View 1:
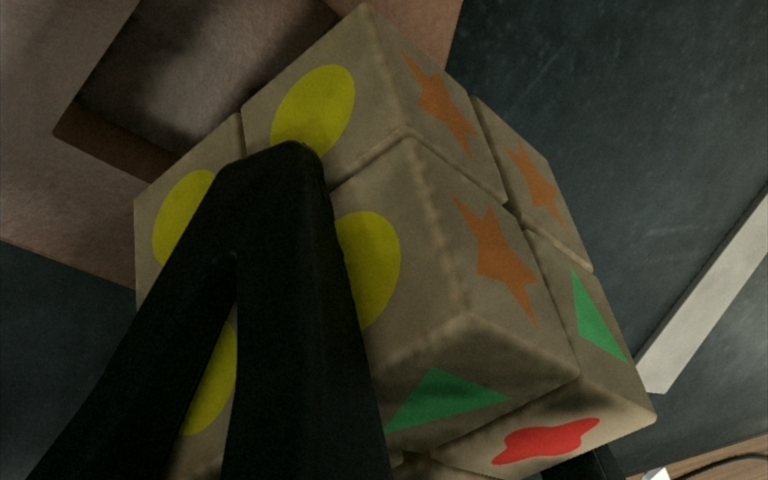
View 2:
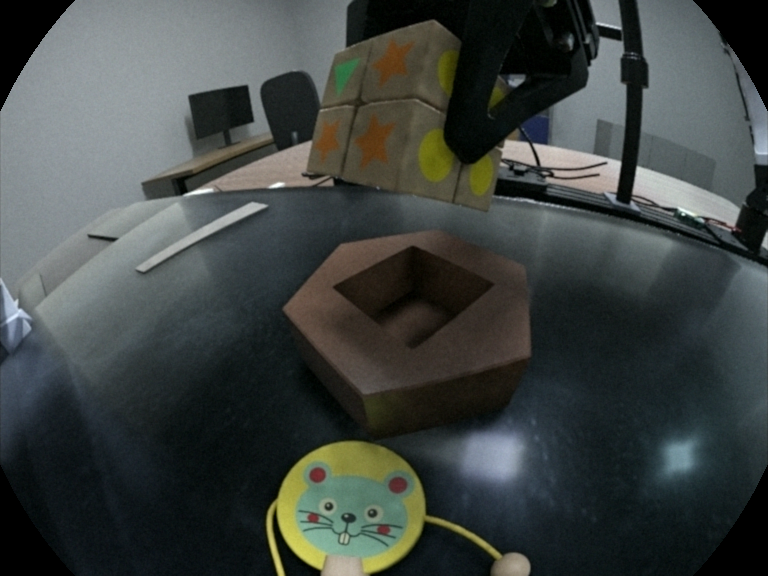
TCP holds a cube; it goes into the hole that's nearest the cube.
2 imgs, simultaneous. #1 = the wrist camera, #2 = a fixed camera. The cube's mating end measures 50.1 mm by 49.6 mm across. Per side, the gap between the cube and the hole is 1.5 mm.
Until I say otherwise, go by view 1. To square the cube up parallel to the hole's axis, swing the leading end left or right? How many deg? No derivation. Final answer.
15° left
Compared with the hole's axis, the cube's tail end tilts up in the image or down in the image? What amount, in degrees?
18° down
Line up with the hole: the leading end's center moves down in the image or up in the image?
down
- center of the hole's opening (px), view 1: [237, 90]
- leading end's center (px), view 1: [350, 172]
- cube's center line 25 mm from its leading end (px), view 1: [378, 299]
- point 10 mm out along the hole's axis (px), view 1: [254, 110]
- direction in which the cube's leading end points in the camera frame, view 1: [-0.20, -0.80, 0.57]
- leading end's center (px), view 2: [396, 191]
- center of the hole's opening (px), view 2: [413, 285]
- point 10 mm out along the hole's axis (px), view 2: [413, 266]
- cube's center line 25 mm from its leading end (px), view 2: [412, 125]
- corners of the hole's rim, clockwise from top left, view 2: [330, 286], [413, 244], [496, 283], [412, 350]
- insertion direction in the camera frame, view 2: [0.08, 0.80, 0.60]
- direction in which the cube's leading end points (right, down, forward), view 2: [-0.22, 0.92, 0.33]
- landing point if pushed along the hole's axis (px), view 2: [402, 288]
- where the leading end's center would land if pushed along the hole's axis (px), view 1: [258, 77]
